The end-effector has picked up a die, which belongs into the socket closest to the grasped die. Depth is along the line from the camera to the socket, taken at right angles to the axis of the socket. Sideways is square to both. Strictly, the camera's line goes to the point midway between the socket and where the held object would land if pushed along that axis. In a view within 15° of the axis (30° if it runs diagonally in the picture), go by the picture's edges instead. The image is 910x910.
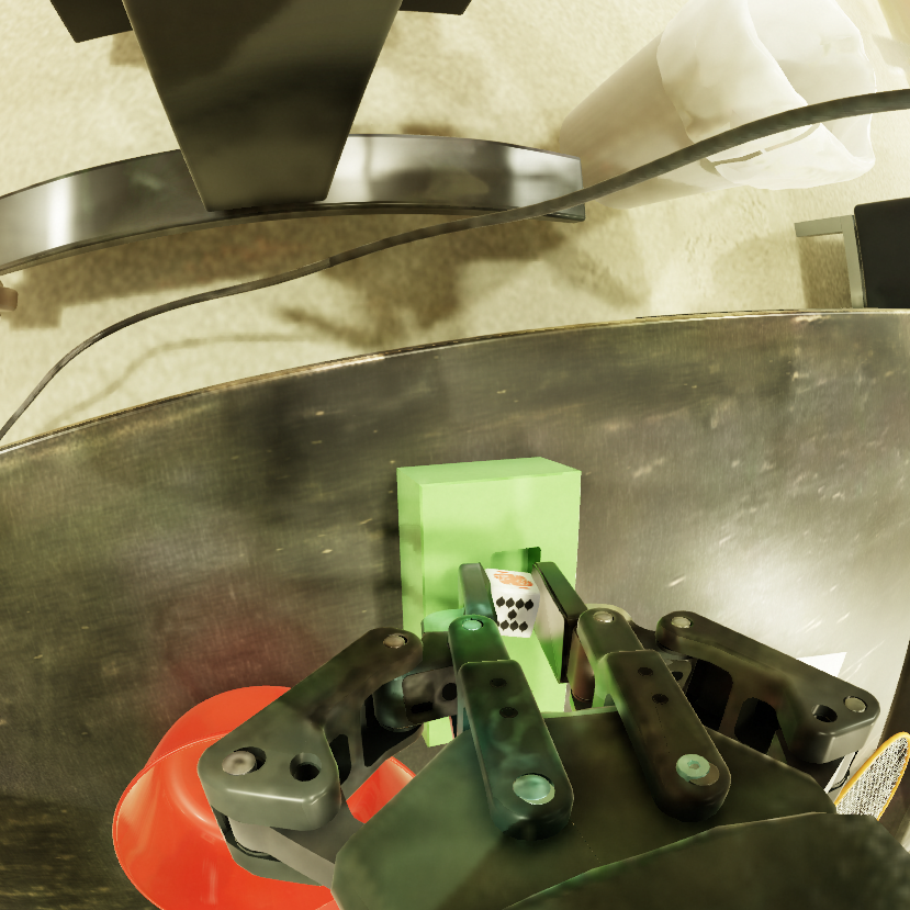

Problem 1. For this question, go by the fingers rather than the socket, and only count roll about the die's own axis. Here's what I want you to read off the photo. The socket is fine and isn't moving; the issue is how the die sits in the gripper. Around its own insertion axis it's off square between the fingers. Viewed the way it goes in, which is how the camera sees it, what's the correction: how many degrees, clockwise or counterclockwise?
8.5 degrees counterclockwise
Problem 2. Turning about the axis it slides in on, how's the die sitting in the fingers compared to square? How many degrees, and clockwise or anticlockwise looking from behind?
8.5 degrees clockwise
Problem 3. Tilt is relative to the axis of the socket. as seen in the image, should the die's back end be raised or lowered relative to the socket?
it should be raised.
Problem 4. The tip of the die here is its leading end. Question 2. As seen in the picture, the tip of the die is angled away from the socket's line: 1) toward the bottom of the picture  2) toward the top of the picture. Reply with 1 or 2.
2
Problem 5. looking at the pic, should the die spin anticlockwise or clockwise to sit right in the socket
anticlockwise
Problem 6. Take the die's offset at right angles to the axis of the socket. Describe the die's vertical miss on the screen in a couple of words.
Too far down
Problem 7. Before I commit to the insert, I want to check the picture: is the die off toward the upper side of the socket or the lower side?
It's off toward the lower side in the picture.
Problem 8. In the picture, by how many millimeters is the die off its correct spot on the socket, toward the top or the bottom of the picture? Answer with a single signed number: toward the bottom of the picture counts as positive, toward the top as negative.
+7 mm
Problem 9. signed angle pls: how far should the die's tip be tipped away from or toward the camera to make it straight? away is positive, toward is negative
-8.6°
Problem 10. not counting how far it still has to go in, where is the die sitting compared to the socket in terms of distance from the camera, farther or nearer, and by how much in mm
nearer, 3 mm
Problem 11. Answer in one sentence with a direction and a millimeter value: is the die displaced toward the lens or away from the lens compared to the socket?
It is displaced 3 mm toward the lens.
